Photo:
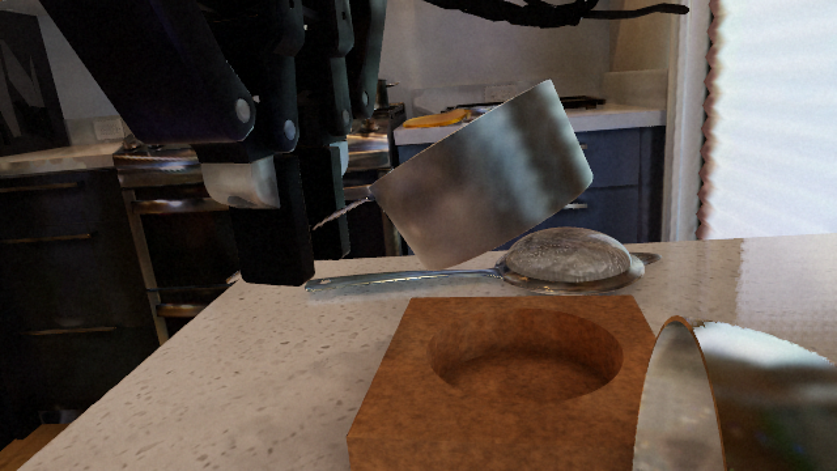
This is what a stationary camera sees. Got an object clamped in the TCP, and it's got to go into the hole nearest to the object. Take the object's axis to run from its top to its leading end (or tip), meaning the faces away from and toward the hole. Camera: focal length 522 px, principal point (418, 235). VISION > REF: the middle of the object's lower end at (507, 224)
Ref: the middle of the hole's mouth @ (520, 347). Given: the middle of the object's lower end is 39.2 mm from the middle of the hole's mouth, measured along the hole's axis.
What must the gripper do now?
Tilt the object's top 26.6° to the right and 5.4° nearer to the camera, pivoting on its leading end. Move the object 2.5 mm to the right and 3.0 mm further from the camera. Then guide it straight in.
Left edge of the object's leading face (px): (427, 267)
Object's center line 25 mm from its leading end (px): (461, 144)
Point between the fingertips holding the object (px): (300, 266)
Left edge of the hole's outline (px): (426, 347)
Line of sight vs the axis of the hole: 61.7°
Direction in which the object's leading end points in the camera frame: [0.50, 0.86, 0.08]
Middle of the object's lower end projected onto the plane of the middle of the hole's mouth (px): (512, 352)
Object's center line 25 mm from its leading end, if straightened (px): (503, 131)
